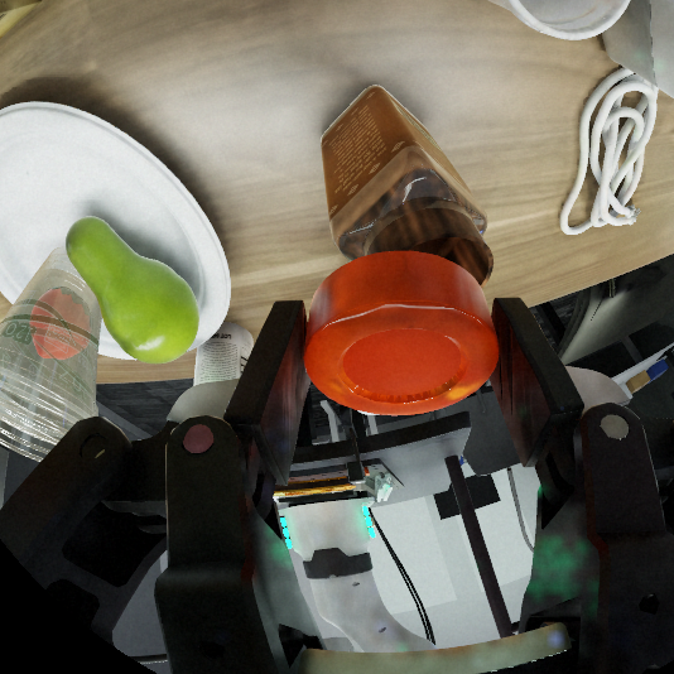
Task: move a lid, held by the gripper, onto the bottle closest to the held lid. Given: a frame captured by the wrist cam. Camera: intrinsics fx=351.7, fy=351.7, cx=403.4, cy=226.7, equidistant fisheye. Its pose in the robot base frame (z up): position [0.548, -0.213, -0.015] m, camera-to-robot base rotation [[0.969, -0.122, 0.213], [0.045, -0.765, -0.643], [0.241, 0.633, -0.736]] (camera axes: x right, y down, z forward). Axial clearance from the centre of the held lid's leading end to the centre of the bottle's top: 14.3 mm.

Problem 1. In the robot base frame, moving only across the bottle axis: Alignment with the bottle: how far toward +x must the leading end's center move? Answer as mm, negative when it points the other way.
14.4
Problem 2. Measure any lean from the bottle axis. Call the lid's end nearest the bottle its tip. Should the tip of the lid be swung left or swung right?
It should be swung left.
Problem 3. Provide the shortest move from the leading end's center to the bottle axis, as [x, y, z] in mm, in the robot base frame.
[14.4, -4.0, 0.0]
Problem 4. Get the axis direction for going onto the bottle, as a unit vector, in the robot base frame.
[0.00, 0.00, -1.00]
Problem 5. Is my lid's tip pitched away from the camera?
Yes.
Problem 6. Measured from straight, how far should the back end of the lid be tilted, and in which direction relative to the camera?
11°, away from the camera
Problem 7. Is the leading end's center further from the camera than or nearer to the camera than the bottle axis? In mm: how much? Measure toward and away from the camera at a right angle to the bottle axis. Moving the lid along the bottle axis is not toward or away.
7.8 mm nearer
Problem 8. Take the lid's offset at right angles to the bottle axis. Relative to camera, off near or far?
Near
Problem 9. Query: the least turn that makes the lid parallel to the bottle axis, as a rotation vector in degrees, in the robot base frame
[9, 11, 0]
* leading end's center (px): (399, 322)
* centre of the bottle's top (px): (435, 281)
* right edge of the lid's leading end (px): (486, 299)
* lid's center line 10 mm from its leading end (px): (401, 353)
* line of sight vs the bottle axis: 53°
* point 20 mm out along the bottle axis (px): (458, 338)
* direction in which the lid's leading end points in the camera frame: [-0.06, -0.52, 0.85]
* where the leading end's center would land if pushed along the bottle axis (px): (387, 280)
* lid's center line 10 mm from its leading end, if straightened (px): (409, 356)
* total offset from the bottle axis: 14.9 mm
